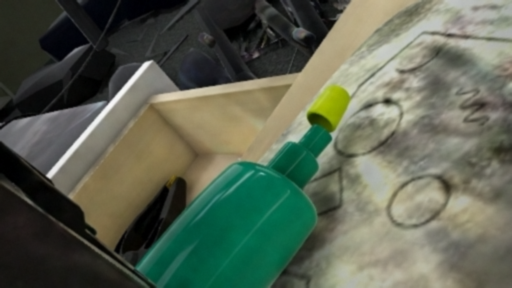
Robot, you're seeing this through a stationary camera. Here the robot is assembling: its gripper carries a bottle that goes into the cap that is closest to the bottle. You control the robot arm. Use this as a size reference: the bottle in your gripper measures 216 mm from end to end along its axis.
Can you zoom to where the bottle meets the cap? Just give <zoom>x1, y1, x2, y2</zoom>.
<zoom>250, 100, 350, 200</zoom>
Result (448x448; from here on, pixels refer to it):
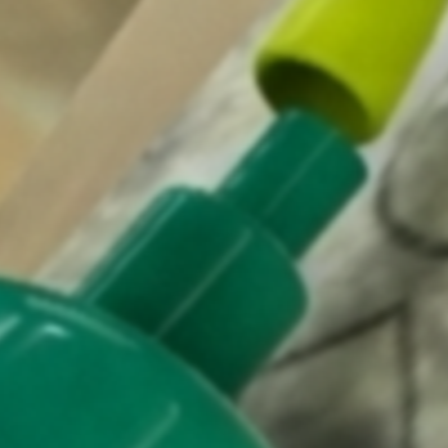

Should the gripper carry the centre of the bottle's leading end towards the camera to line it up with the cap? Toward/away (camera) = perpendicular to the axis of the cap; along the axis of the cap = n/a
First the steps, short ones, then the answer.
Leading end at (325, 146), cap at (314, 101)
Gap along the axis ≈ 2.2 mm
Pushed straight in, it lands at (338, 125)
Its miss has a component of 7.6 px away from the camera
Scale that way ≈ 6.49 px/mm
Offset = 7.6 / 6.49 = 1.2 mm
Answer: Yes

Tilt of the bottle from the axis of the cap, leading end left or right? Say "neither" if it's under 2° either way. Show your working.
Leading end at (325, 146)
20 mm back along its center line: (166, 332)
If it were straight, that would be at (202, 339)
The difference has a component of 34.9 px left
At about 13.15 px/mm, that's 34.9 / 13.15 = 2.7 mm
Its back end leans asin(2.7 / 20) = 8° that way, so its leading end points right
Answer: Right

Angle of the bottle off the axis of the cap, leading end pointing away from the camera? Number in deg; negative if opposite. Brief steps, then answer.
If it were straight, the bottle would be seen about 60° from end-on
It's seen about 70° from end-on
Its back end leans 70 - 60 = 10° away from the camera, so its leading end points towards the camera
Answer: -10

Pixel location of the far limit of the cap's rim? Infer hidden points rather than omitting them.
(297, 128)

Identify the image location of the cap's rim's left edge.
(261, 68)

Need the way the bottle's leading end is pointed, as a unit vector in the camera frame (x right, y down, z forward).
[0.64, -0.72, 0.27]

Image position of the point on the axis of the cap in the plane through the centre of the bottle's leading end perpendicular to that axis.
(301, 122)

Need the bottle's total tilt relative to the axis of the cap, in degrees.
12
